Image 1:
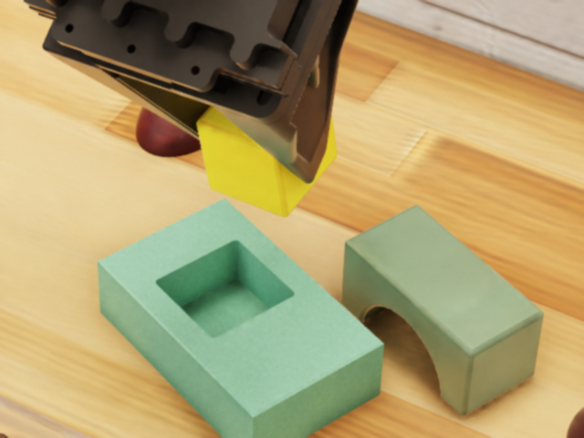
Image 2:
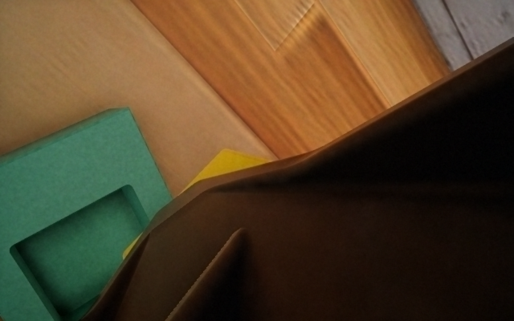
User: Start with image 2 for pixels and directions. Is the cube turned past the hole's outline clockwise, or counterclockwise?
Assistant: counterclockwise
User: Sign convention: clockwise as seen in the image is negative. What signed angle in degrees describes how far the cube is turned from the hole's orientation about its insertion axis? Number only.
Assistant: 19
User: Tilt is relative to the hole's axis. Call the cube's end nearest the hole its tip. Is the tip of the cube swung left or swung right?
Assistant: It's swung right.
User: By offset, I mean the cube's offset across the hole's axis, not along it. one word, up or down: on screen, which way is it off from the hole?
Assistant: up
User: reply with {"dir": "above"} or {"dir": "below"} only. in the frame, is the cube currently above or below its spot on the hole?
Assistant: {"dir": "above"}
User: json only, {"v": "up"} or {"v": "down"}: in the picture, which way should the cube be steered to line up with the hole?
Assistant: {"v": "down"}
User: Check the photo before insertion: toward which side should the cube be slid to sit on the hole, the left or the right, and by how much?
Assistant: The left, 17.6 mm
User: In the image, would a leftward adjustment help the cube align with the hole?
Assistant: Yes
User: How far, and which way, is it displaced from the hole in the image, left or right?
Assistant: 17.6 mm right
